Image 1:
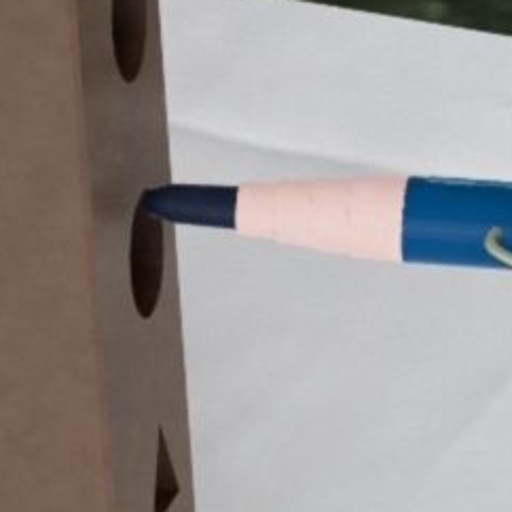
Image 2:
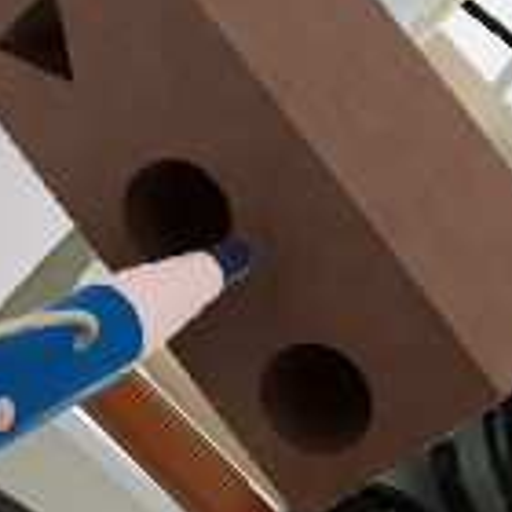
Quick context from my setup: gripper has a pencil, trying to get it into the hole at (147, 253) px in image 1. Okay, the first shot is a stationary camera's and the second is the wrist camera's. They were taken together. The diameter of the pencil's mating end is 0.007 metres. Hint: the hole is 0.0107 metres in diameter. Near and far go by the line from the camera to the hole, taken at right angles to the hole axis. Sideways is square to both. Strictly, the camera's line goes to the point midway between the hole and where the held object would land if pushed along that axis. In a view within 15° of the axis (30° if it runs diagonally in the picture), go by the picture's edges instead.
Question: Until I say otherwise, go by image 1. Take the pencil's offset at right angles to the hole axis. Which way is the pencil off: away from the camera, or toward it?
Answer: toward
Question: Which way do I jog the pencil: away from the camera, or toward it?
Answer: away
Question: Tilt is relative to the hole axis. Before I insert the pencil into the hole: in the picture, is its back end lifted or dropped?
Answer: Dropped
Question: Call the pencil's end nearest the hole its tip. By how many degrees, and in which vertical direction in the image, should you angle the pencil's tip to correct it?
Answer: 3° down
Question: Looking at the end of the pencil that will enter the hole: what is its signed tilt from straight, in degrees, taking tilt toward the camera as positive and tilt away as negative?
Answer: 5°
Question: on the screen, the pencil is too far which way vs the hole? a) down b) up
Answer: b
